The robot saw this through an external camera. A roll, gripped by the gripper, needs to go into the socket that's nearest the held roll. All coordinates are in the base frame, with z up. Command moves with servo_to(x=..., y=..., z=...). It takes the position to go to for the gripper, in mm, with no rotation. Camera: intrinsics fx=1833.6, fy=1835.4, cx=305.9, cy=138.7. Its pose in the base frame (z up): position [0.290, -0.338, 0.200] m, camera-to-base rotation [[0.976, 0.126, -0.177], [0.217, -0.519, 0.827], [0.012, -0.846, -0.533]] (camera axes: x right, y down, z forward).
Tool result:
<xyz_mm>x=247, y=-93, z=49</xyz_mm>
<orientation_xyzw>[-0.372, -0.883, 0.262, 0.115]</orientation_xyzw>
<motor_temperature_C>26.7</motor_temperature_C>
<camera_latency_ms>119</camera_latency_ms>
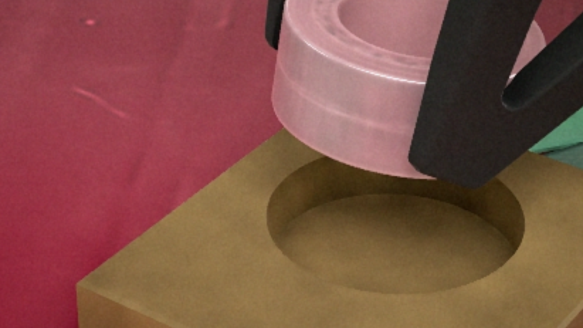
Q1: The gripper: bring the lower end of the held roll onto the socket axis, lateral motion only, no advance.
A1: servo_to(x=248, y=-97, z=49)
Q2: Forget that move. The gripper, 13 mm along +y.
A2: servo_to(x=247, y=-80, z=49)
